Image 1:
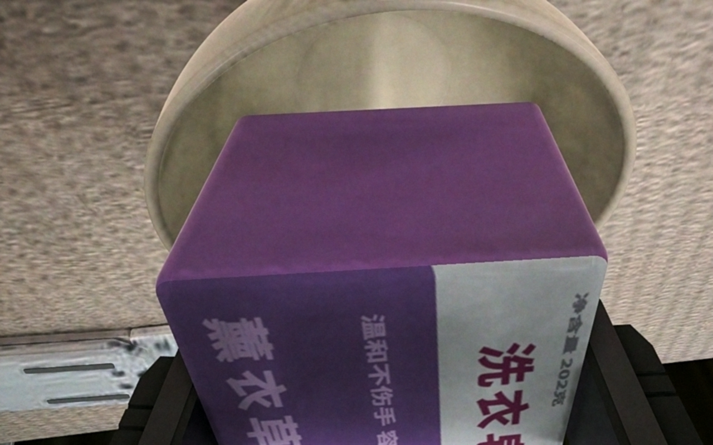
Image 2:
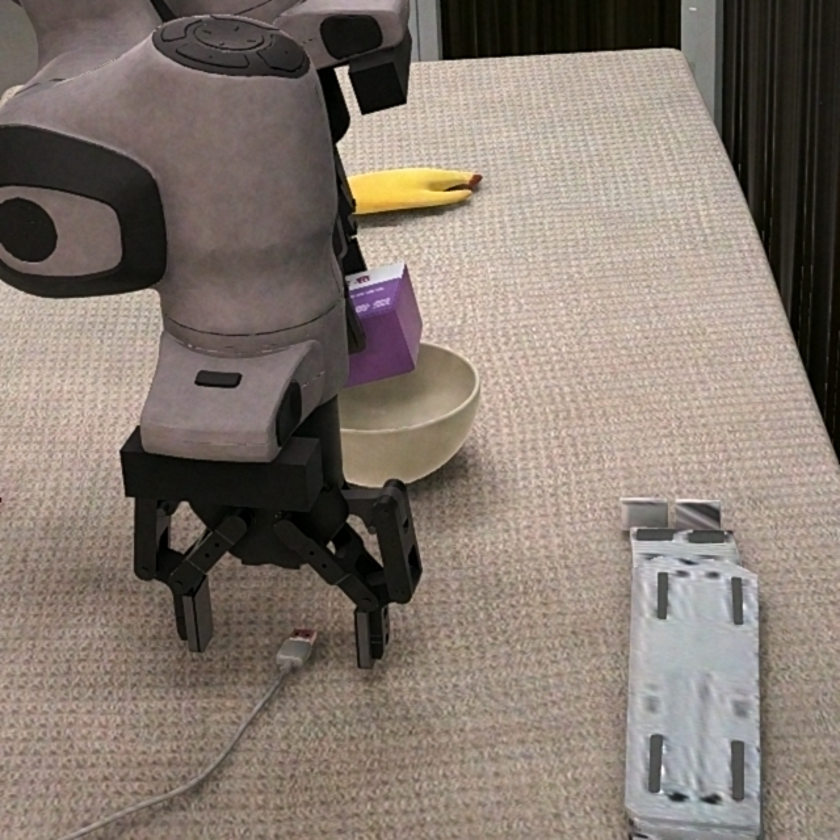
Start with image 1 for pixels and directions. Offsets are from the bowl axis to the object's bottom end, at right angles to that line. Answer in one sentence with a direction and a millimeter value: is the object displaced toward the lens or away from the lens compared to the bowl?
It is displaced 8.2 mm toward the lens.
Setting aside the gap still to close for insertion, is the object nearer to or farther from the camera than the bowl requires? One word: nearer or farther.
nearer
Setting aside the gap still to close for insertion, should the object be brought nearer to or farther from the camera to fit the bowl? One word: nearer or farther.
farther
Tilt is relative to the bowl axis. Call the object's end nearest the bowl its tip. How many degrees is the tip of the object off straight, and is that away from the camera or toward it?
14°, away from the camera
